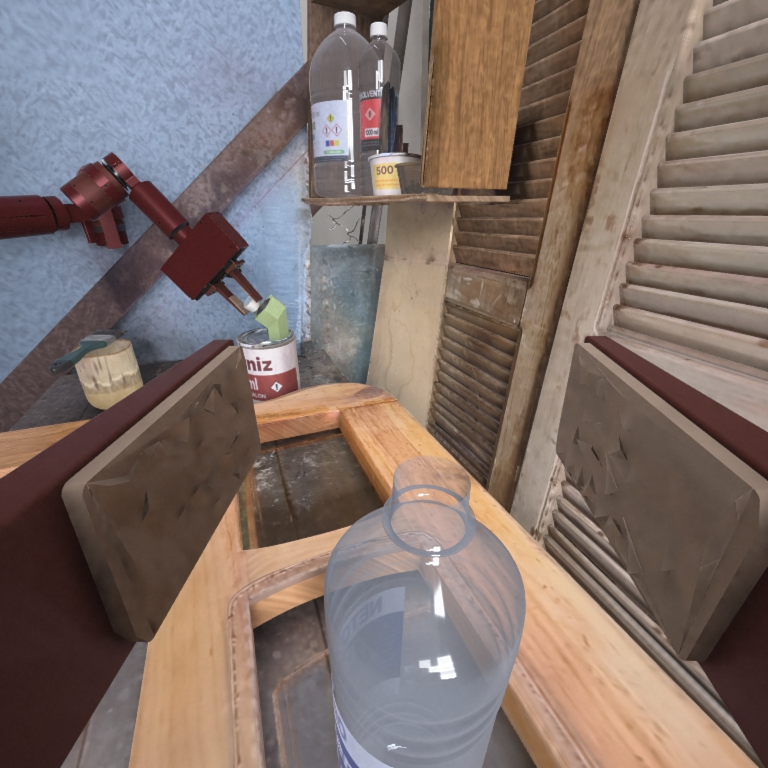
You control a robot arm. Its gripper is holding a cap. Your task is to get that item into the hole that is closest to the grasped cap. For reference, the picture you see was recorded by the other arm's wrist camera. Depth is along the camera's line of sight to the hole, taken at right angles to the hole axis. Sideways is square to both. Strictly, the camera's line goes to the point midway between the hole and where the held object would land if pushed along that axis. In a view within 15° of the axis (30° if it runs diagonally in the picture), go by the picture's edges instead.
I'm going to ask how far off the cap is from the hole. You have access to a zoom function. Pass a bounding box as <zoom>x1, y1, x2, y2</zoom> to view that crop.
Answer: <zoom>190, 270, 290, 370</zoom>
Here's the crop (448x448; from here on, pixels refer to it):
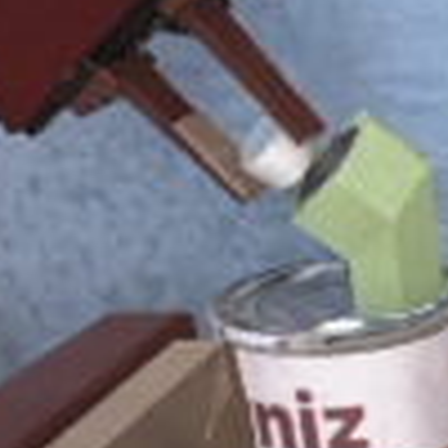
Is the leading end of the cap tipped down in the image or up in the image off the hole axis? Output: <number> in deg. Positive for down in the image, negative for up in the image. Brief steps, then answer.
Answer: Leading end at [295, 160]
10 mm back along its center line: [275, 147]
If it were straight, that would be at [275, 145]
The difference has a component of 1.8 px down in the image
At about 2.4 px/mm, that's 1.8 / 2.4 = 0.8 mm
Its tail end leans asin(0.8 / 10) = 5° that way, so its leading end points up in the image
Answer: -5
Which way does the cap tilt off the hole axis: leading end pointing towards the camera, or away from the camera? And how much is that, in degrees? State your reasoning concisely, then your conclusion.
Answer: If it were straight, the cap would be seen about 79° from end-on
It's seen about 71° from end-on
Its tail end leans 79 - 71 = 8° towards the camera, so its leading end points away from the camera
Answer: 8° away
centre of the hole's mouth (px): [327, 163]
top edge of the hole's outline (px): [351, 132]
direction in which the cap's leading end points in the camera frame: [0.64, 0.42, 0.64]
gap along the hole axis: 7.2 mm
